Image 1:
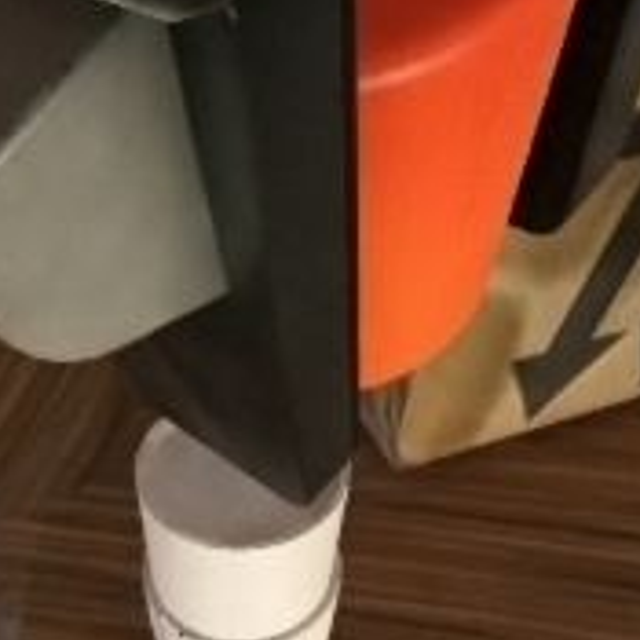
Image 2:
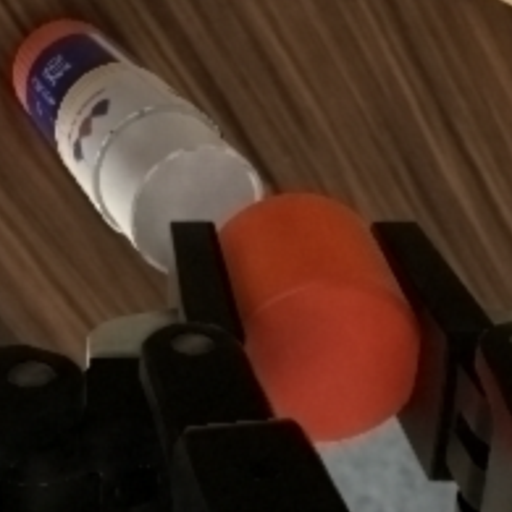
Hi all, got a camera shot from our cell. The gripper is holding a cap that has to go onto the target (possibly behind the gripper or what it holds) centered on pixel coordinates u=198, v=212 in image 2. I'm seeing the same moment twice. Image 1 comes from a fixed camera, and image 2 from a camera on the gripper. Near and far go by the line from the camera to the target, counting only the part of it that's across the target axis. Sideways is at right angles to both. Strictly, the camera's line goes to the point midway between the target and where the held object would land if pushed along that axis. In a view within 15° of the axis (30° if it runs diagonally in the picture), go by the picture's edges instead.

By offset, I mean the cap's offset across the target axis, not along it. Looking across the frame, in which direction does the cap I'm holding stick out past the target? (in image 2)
To the right.
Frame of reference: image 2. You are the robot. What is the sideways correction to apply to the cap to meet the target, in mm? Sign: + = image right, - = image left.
-4 mm
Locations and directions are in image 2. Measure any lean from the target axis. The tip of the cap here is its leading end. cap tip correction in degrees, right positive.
-13
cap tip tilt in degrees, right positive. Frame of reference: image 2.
13
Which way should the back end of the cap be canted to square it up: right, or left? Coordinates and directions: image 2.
It should be canted right.
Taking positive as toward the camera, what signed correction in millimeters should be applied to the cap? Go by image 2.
+7 mm
